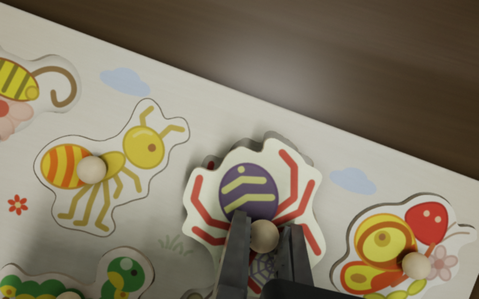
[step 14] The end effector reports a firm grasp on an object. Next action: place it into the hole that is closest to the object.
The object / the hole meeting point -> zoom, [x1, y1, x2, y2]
[120, 29, 390, 299]
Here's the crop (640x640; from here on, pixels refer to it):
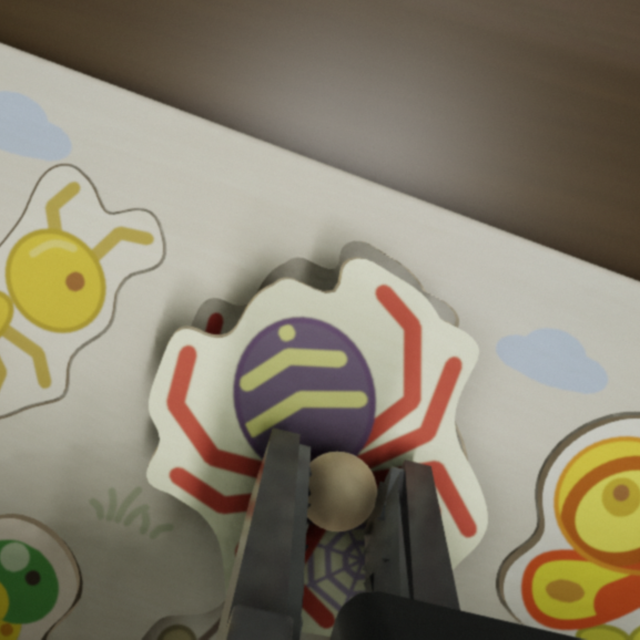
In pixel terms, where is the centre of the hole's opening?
(331,406)
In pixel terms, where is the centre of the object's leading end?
(326,447)
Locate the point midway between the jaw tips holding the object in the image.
(338,487)
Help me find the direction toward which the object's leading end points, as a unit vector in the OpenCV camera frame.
[-0.06, -0.11, 0.99]
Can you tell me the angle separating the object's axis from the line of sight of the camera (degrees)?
17°
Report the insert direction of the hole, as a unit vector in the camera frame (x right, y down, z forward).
[-0.05, -0.06, 1.00]
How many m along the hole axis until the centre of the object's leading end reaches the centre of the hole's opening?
Can't tell exactly when looking along the axis: roughly 0.0150 to 0.0350 m. A look from the side would settle it.
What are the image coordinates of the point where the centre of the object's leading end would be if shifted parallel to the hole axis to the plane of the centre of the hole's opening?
(312,414)
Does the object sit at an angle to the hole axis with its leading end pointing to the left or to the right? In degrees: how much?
Left, 1°
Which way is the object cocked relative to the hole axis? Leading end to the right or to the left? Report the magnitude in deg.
Left, 1°
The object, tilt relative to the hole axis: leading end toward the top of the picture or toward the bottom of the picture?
Up
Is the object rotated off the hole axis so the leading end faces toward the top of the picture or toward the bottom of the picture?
Up
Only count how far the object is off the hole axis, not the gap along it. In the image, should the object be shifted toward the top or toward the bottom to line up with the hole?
Toward the top
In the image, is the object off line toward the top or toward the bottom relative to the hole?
Toward the bottom
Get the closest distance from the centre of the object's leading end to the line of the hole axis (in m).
0.0042 m
